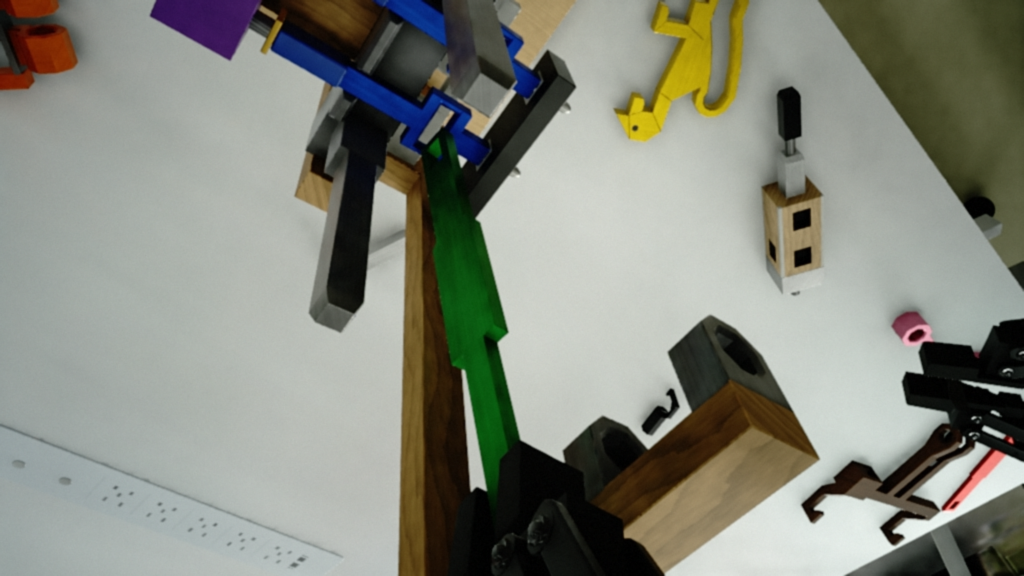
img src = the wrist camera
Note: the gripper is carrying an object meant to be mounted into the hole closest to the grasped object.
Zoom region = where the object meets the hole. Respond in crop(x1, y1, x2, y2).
crop(370, 90, 490, 210)
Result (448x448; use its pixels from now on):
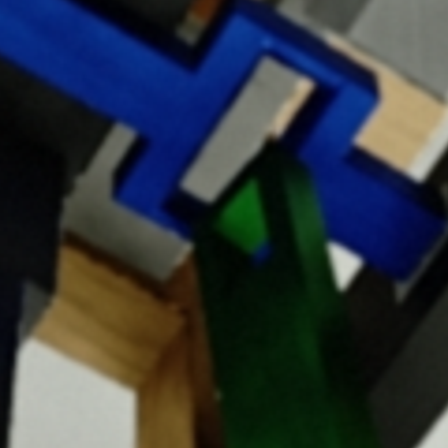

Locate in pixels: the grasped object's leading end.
(245, 178)

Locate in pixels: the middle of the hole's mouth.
(247, 150)

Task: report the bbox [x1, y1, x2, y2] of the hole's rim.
[164, 53, 331, 242]

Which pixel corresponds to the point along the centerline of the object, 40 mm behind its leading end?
(296, 421)

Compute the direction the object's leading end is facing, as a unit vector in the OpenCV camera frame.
[-0.18, -0.65, 0.74]

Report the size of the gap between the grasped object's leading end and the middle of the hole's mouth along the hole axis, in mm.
0.9 mm

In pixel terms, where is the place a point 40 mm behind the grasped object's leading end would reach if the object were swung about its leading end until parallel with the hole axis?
(256, 398)

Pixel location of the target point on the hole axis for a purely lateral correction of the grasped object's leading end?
(247, 154)

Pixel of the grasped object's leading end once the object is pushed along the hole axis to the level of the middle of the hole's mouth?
(245, 173)

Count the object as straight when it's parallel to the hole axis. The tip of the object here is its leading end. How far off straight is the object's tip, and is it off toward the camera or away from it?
3°, toward the camera

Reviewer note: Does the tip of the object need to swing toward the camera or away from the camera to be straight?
The tip needs to swing 3° away from the camera.

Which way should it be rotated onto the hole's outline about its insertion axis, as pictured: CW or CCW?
CCW

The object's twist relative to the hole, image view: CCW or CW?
CW

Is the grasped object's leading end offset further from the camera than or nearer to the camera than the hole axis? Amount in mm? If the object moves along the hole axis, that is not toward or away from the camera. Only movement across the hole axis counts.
Further, 2.4 mm

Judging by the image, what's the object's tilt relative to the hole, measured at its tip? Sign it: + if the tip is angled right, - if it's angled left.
-5°
